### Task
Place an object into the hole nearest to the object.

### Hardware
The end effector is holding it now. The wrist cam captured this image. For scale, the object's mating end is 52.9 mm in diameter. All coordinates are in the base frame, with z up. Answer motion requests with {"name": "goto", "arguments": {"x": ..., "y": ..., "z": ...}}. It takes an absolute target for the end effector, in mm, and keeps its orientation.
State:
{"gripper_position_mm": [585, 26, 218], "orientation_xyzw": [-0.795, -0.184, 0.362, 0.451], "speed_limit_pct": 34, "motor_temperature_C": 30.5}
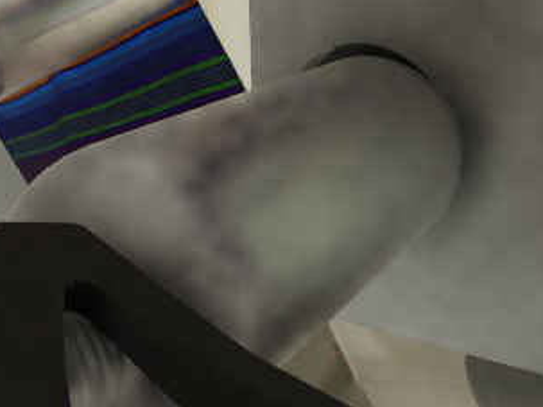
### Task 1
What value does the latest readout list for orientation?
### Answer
[-0.795, -0.184, 0.362, 0.451]
